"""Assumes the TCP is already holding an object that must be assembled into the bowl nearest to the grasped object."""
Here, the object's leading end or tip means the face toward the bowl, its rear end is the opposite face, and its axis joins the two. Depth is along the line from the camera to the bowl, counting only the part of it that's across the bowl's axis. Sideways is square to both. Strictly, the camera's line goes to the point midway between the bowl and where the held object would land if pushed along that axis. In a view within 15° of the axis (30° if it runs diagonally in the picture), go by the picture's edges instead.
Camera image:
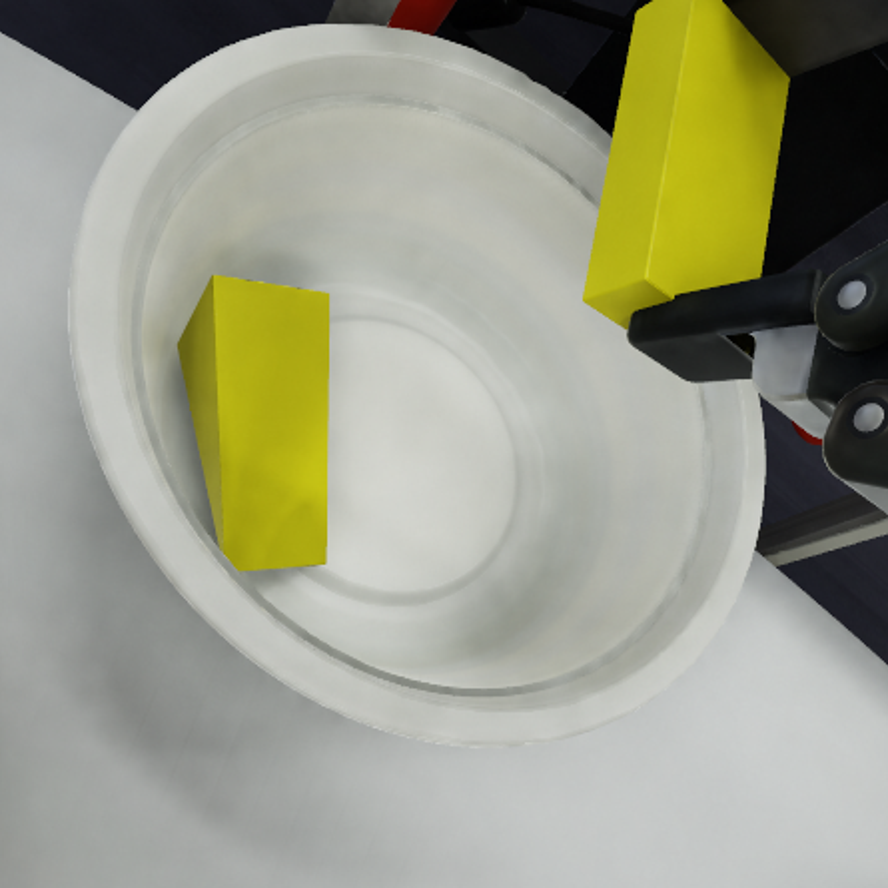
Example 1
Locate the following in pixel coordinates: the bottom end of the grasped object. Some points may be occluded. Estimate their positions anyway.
(661, 195)
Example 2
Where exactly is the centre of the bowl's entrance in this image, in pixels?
(489, 367)
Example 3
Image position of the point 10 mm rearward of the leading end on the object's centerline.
(703, 176)
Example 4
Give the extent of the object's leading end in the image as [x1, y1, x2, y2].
[580, 10, 728, 370]
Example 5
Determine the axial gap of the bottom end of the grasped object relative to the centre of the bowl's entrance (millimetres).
36
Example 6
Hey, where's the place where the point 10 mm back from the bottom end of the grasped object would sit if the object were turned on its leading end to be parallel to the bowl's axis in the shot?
(695, 163)
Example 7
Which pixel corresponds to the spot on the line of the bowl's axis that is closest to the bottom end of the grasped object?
(584, 285)
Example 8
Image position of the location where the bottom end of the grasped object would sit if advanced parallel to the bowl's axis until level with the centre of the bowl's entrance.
(562, 284)
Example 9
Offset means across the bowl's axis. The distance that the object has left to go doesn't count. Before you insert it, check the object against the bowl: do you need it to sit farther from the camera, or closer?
Closer
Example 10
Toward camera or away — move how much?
30 mm toward the camera.
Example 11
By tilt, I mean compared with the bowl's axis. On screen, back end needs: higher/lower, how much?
Higher, 15°
